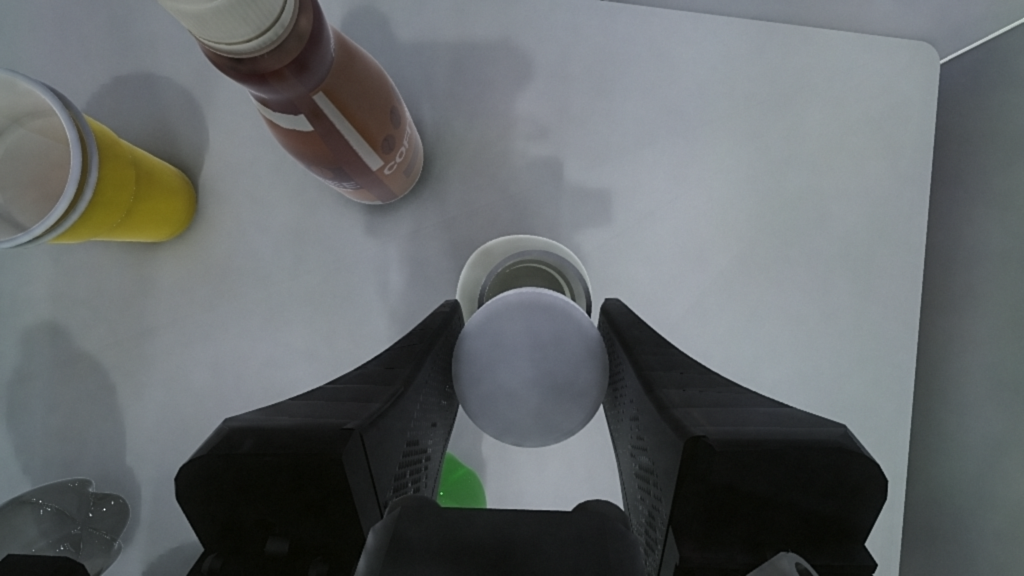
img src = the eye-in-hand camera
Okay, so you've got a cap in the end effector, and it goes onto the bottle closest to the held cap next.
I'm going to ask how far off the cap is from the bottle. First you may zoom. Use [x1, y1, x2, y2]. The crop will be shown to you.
[320, 220, 640, 540]
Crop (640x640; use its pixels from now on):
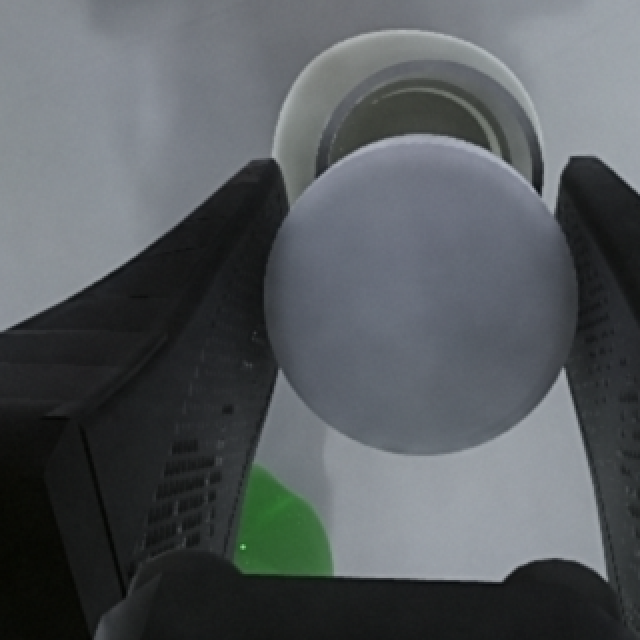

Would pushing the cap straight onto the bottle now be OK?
Not yet. Swing the cap's tail end 6° right and 3° up in the image, pivoting on its leading end. Shift the cap 2 mm right and 14 mm up in the image. Then push it straight on.
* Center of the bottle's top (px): [430, 173]
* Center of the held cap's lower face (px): [421, 273]
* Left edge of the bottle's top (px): [313, 174]
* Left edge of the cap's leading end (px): [283, 271]
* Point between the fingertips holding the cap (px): [421, 217]
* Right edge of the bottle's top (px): [544, 173]
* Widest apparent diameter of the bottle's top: 232 px
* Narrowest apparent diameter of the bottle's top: 228 px
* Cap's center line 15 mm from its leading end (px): [419, 298]
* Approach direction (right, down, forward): [-0.05, 0.01, 1.00]
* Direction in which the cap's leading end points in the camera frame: [0.06, -0.04, 1.00]

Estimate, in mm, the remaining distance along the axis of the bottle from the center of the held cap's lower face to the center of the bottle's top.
Hard to tell when looking along the axis: about 0 to 14 mm. A side view would settle it.
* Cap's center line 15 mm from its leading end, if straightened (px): [433, 292]
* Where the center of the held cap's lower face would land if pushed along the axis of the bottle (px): [418, 268]
